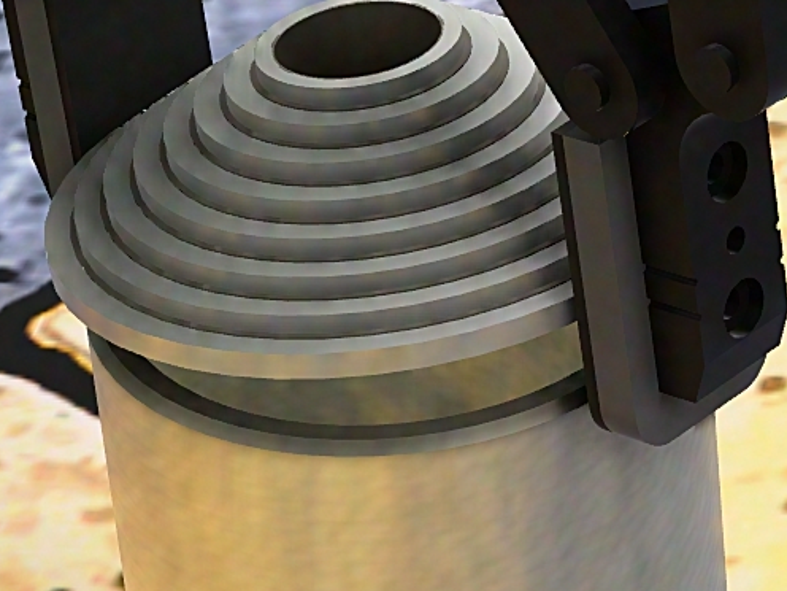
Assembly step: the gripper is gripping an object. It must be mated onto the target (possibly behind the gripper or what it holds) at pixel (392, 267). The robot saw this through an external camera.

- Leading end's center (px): (385, 210)
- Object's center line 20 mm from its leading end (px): (358, 47)
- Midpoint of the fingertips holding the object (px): (409, 332)
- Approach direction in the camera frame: [0.10, 0.80, 0.59]
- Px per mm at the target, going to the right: 9.0
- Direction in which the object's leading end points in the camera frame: [0.15, 0.84, 0.52]
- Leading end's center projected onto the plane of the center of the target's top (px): (391, 267)
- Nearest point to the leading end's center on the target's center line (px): (386, 210)
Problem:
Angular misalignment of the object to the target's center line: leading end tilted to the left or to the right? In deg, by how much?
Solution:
Right, 3°
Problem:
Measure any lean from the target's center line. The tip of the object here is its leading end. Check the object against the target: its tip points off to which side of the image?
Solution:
Right
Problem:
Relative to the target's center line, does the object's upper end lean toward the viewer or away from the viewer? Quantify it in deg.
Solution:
Away, 5°
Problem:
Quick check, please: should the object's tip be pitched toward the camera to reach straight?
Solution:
No
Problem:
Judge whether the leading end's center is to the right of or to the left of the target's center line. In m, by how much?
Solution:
Left, 0.0002 m
